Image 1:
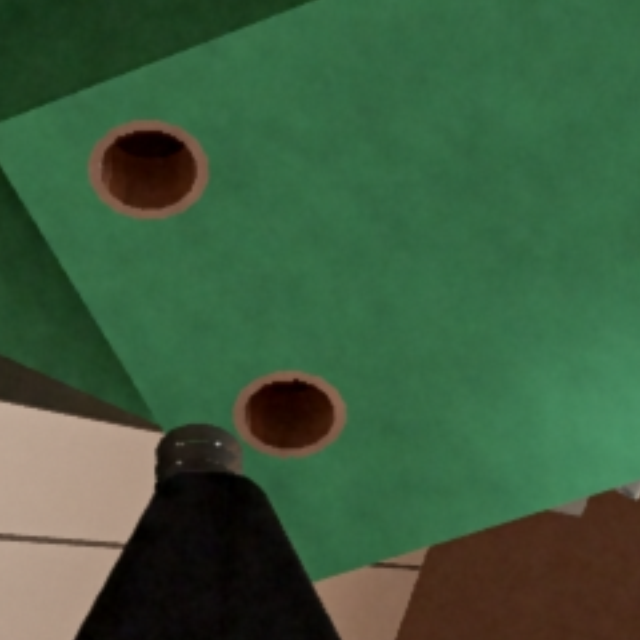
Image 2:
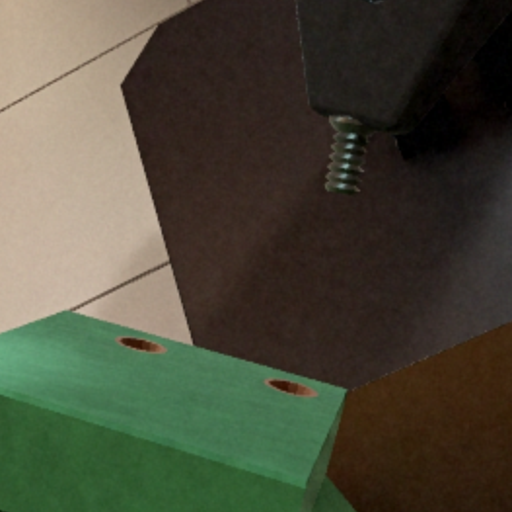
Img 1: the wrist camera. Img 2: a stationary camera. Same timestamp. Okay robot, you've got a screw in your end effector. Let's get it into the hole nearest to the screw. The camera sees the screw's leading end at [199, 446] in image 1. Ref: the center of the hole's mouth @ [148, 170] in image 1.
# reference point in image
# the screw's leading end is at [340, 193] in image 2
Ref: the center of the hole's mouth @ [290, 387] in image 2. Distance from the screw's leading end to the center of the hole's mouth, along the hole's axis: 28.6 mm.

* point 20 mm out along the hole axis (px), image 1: [138, 369]
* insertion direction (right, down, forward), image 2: [-0.22, 0.96, 0.20]
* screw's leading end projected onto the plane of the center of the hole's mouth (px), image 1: [203, 145]
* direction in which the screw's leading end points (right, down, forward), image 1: [0.04, -0.54, 0.84]
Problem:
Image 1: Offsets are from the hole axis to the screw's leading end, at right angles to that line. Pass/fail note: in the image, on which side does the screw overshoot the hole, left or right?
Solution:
Right
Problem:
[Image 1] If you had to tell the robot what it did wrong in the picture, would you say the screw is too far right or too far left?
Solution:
I'd say it's too far right.
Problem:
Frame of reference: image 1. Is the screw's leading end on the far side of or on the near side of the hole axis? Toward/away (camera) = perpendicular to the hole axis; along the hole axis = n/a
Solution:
near side
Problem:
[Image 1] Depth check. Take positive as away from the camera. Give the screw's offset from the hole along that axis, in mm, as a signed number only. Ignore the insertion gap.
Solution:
-2.2
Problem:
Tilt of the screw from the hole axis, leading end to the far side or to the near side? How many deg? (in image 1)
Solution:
3.5° to the near side
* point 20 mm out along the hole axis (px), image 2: [325, 252]
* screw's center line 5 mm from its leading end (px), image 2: [348, 155]
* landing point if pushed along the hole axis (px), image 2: [288, 394]
